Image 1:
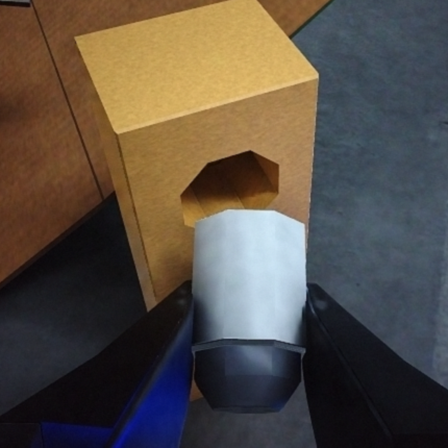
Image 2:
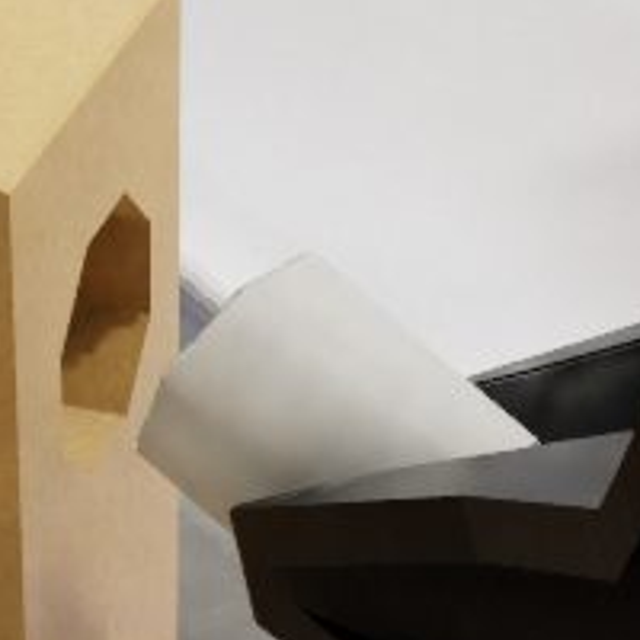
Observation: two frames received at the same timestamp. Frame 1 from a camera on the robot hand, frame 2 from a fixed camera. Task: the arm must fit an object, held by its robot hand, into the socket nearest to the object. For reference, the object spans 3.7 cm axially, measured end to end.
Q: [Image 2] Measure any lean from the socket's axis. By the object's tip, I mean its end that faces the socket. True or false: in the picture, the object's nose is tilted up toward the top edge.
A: True
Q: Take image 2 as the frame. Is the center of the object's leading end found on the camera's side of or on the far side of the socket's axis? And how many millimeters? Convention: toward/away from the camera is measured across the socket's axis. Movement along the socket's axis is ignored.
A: camera's side, 0.4 mm
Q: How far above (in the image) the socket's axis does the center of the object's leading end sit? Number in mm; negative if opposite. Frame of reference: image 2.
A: 0.0
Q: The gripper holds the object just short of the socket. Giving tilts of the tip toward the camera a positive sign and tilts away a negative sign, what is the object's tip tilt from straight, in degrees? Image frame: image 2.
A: -9°
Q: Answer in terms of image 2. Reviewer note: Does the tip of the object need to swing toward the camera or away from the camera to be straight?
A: The tip needs to swing 9° toward the camera.
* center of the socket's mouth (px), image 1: x=231, y=194
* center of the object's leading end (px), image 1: x=249, y=229
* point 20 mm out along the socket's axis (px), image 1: x=268, y=259
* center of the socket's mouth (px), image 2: x=108, y=335
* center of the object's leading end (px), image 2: x=234, y=359
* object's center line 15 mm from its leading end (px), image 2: x=363, y=470
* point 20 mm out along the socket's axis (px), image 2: x=336, y=377
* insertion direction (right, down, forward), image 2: [-0.98, -0.18, 0.02]
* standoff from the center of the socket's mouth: 11.1 mm
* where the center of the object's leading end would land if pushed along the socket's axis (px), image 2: x=106, y=335
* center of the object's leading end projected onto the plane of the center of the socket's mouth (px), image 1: x=230, y=194
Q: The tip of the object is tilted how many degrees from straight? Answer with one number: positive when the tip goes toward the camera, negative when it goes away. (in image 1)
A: +12°
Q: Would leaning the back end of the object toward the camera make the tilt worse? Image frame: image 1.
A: No
